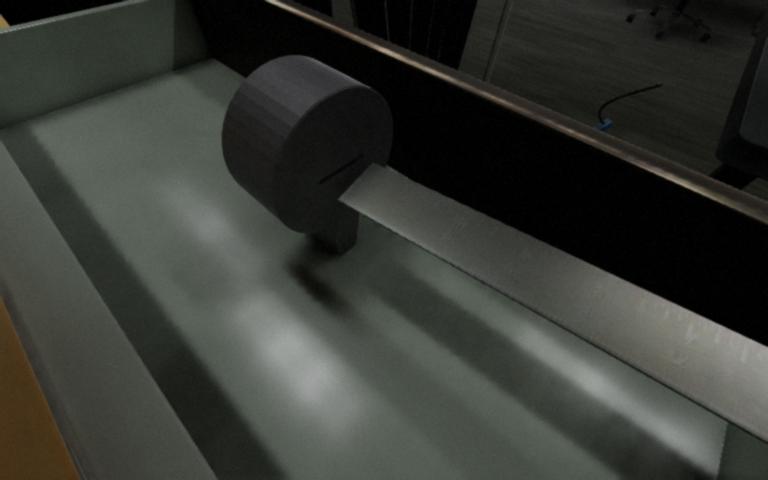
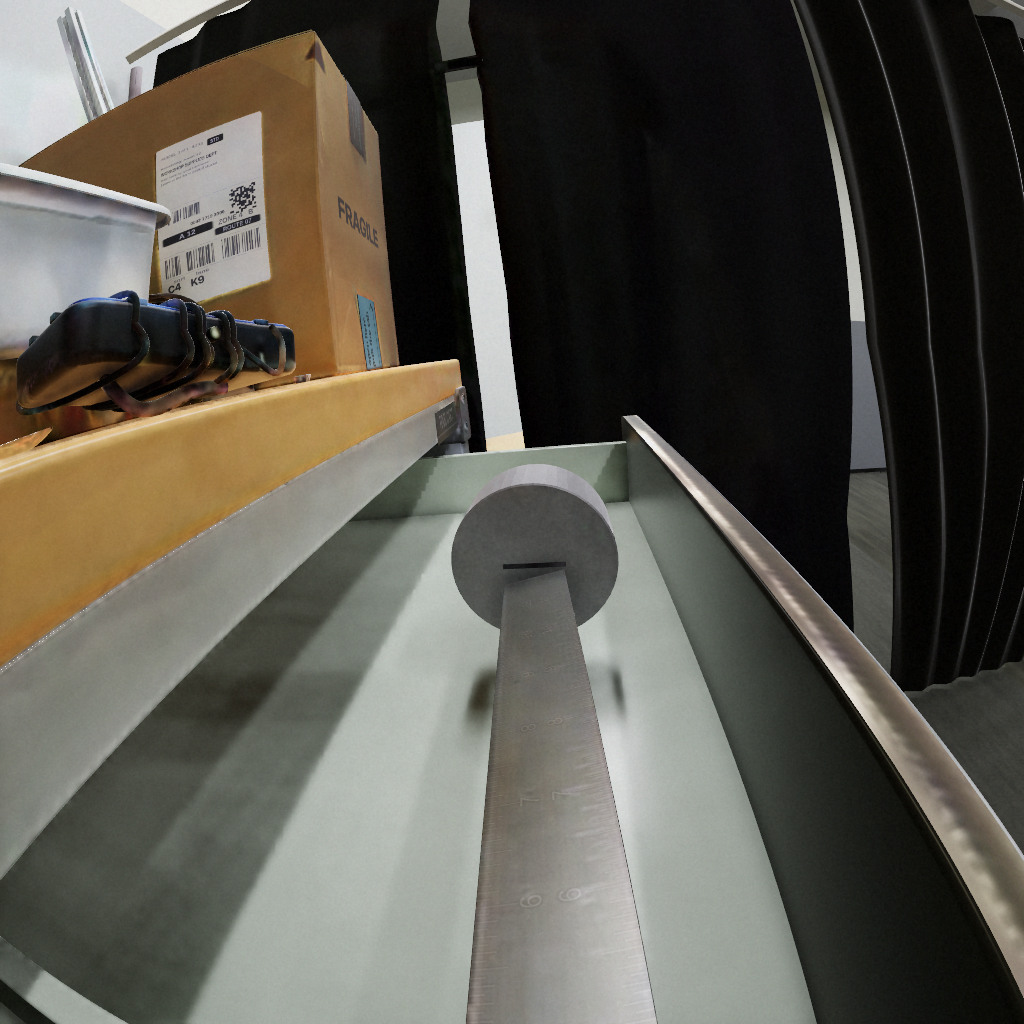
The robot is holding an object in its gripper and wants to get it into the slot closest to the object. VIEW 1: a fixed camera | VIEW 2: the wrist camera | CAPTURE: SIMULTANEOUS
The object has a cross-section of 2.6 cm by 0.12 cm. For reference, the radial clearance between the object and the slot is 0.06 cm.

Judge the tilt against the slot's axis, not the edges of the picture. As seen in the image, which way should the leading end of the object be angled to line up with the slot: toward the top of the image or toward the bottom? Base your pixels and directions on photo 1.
top

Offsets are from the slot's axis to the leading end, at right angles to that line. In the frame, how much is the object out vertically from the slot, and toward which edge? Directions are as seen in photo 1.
1.0 mm, toward the bottom edge

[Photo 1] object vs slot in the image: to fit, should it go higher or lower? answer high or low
high

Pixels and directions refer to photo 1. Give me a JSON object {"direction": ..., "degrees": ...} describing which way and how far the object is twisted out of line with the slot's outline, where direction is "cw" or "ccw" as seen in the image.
{"direction": "ccw", "degrees": 11}

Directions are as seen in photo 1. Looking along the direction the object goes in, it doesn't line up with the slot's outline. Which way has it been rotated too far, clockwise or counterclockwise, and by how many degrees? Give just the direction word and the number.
counterclockwise 11

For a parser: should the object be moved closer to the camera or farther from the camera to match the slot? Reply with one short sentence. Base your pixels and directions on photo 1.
It should be moved closer to the camera.

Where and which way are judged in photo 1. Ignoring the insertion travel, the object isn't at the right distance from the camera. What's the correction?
Bring it closer to the camera.
